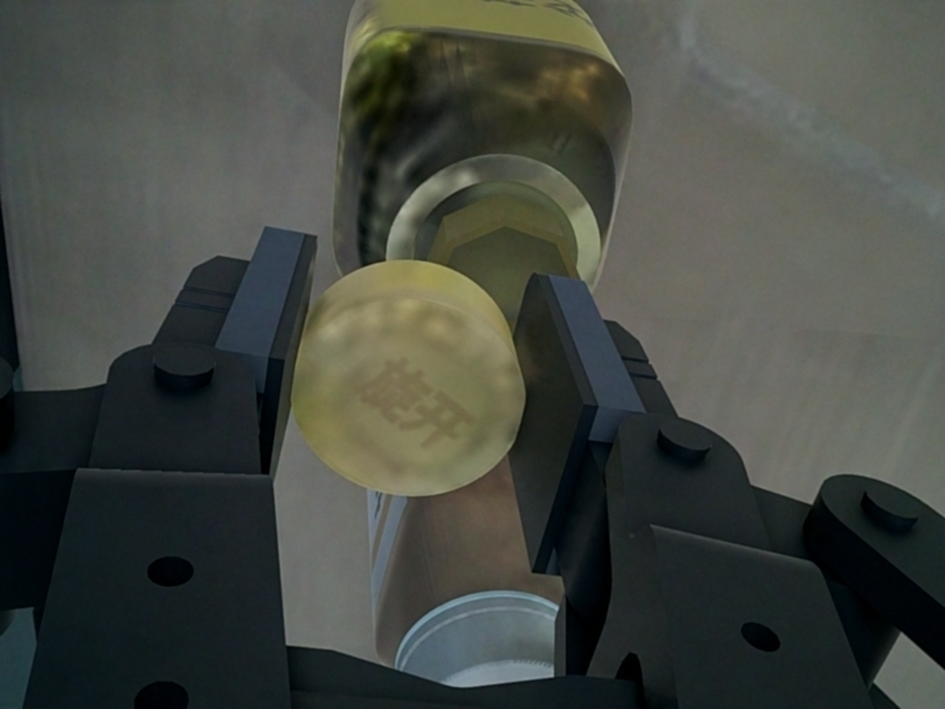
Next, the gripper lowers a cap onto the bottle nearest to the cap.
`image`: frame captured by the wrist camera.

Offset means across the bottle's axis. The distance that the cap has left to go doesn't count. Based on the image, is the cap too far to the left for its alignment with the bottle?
Yes

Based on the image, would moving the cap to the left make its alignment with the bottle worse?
Yes

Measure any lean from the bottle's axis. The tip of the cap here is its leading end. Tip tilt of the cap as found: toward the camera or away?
As found, the tip is tilted 2° away from the camera.

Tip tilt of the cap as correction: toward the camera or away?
As correction, the tip should be tilted 2° toward the camera.

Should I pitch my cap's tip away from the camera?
No.
